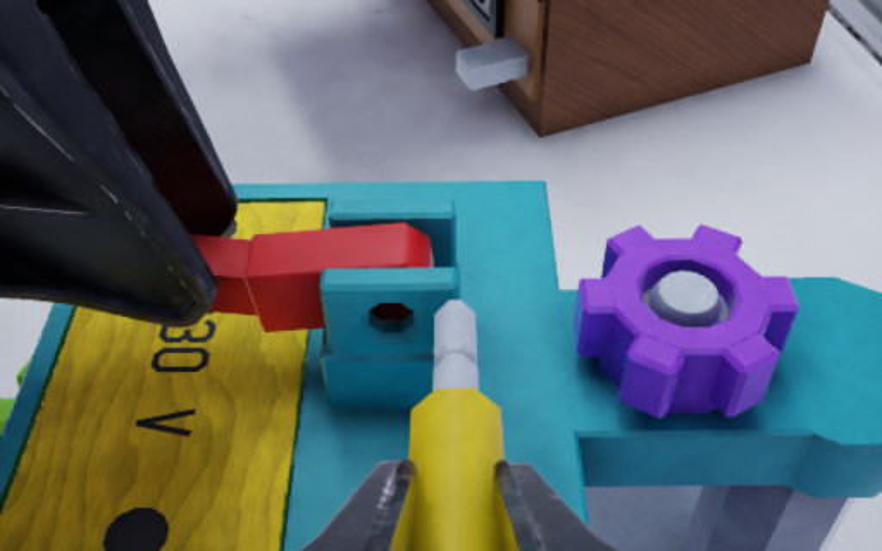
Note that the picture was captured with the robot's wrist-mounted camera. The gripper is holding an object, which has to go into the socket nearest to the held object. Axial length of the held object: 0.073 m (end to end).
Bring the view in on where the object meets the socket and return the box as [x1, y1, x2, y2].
[310, 230, 620, 540]
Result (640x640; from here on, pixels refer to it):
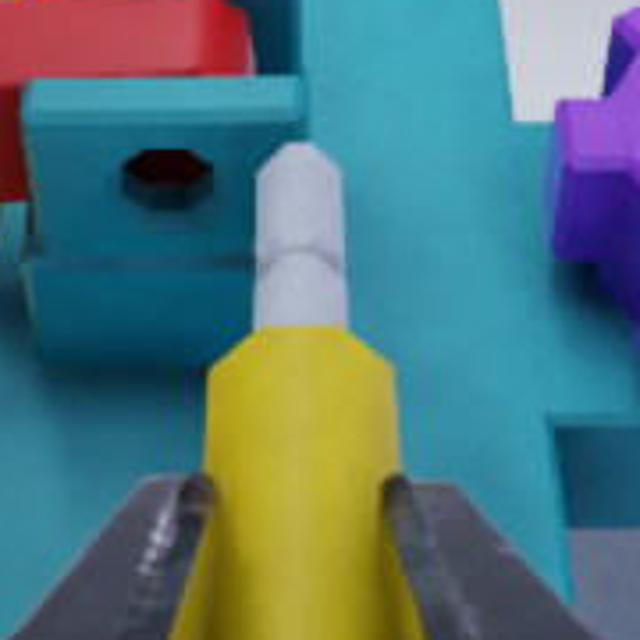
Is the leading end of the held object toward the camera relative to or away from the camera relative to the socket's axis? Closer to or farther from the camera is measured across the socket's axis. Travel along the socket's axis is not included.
toward
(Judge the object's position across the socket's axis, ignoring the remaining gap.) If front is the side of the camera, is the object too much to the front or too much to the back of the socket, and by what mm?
Too much to the front, 8.7 mm.
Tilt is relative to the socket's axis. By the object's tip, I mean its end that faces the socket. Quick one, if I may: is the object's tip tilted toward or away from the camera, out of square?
Away
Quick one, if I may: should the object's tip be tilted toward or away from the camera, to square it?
Toward
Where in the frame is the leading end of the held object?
(299, 162)
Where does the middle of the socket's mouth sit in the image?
(167, 190)
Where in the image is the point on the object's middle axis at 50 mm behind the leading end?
(303, 531)
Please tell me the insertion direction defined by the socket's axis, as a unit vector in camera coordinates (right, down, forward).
[0.01, -0.72, 0.70]
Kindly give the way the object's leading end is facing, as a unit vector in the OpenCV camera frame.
[0.01, -0.52, 0.85]
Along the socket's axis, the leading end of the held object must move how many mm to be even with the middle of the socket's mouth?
3.6 mm
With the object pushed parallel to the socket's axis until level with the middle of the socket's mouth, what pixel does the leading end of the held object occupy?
(299, 136)
